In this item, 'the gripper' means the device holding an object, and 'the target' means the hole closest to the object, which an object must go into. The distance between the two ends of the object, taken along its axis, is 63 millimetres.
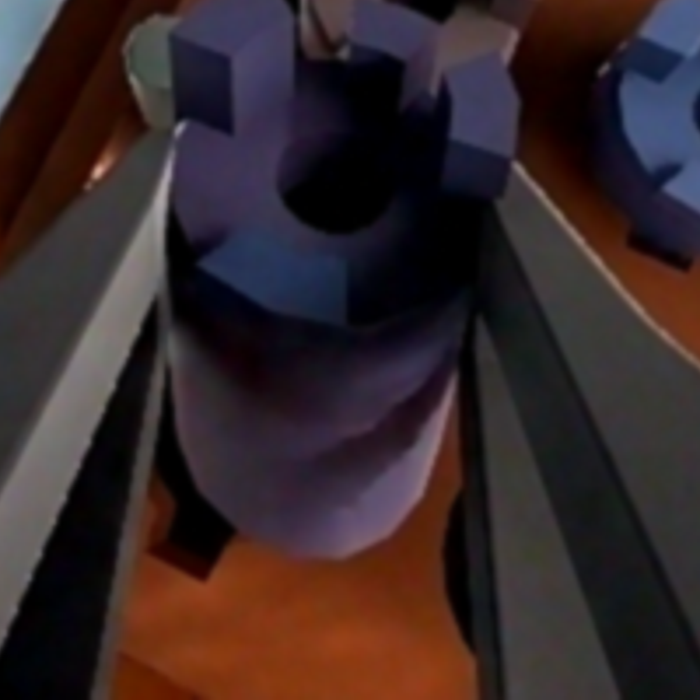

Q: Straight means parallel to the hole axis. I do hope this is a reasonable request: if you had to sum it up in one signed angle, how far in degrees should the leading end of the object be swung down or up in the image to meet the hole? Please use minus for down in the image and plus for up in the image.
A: +20°
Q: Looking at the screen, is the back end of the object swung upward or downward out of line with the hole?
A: upward
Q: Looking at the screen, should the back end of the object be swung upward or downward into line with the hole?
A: downward
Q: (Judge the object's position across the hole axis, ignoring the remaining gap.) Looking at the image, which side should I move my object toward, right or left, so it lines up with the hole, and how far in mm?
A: Left, 8.7 mm
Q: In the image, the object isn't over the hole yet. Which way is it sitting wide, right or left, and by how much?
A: Right, 8.7 mm
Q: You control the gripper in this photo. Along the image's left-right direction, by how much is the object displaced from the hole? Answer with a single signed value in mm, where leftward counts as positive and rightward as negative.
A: -8.7 mm
